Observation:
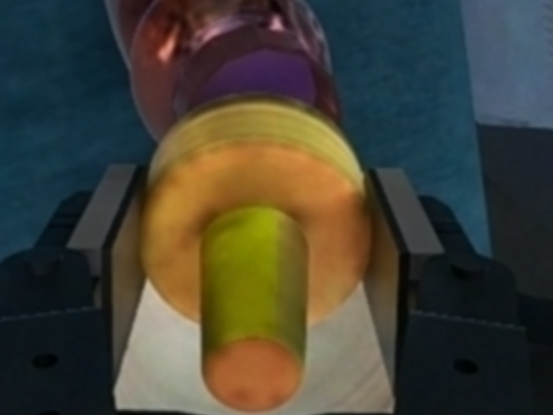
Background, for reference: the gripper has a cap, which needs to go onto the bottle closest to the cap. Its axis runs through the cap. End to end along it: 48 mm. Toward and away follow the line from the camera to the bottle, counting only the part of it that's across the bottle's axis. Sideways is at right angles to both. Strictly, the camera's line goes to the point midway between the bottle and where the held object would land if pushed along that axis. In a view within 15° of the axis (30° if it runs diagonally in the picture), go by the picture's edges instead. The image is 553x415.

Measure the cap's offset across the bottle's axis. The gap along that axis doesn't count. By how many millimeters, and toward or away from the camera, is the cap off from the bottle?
1.8 mm away from the camera.

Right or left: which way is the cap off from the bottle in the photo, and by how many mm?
Left, 7.9 mm

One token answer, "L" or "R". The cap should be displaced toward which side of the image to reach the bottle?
R

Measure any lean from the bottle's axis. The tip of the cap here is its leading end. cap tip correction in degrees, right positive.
-15

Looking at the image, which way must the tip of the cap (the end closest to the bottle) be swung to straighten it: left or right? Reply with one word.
left
